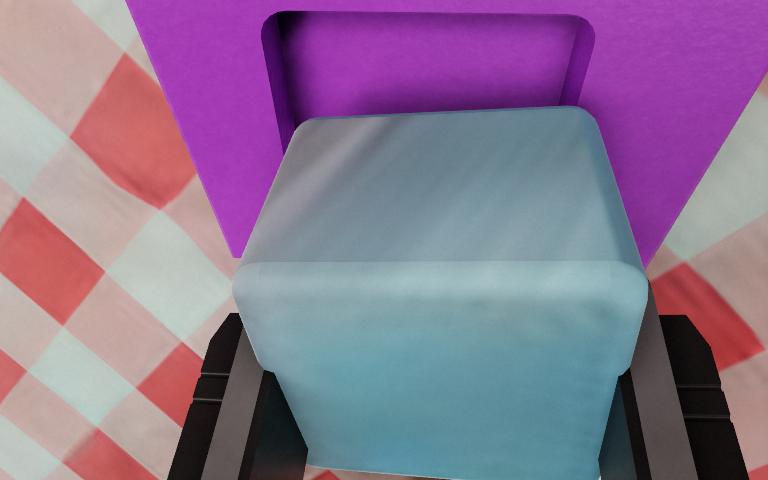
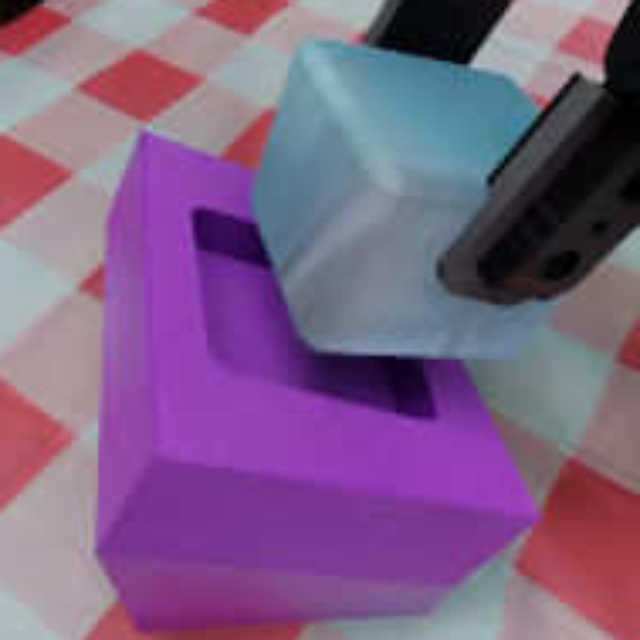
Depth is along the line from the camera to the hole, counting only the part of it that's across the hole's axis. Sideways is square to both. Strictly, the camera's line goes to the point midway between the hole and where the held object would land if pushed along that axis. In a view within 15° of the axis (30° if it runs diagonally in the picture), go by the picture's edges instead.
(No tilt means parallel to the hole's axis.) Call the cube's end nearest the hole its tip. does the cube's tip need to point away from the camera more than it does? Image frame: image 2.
no

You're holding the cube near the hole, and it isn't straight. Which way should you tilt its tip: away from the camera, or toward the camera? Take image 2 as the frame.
toward

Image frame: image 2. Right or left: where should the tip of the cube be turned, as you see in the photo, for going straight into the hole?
left

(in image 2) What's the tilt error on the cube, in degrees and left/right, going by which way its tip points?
7.3° right

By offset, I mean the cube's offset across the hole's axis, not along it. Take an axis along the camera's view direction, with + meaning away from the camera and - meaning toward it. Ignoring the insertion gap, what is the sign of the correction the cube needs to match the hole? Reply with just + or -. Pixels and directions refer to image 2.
-

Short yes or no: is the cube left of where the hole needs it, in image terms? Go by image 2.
No

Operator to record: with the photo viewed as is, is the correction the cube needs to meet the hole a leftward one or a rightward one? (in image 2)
Leftward

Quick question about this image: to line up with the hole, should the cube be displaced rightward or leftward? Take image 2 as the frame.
It should be displaced leftward.

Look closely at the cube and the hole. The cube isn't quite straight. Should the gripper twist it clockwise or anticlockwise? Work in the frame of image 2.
clockwise

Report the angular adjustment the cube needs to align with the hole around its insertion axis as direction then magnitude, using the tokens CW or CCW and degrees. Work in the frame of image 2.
CW 6.0
